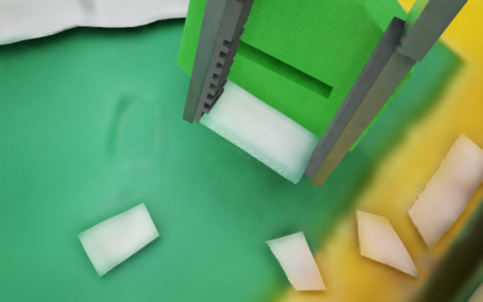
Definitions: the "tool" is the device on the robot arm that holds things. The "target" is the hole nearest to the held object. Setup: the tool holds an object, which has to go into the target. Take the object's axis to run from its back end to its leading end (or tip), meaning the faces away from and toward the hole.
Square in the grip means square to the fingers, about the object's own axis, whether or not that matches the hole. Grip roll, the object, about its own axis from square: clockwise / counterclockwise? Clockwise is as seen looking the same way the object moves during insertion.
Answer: Clockwise
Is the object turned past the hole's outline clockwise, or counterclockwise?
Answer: clockwise
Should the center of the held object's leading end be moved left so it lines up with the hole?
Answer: Yes
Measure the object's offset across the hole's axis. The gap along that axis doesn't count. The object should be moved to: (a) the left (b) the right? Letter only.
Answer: a
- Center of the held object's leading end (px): (273, 110)
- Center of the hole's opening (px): (281, 68)
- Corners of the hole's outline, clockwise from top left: (233, 36), (335, 87), (327, 99), (229, 49)
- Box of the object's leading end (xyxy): [225, 76, 320, 142]
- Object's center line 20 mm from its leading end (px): (251, 150)
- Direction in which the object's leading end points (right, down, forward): [0.37, -0.69, 0.62]
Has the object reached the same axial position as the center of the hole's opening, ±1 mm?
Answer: No
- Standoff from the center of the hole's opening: 20.9 mm
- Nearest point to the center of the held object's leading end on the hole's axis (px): (261, 104)
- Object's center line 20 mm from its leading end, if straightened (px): (251, 151)
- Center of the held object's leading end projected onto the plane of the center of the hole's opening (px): (292, 73)
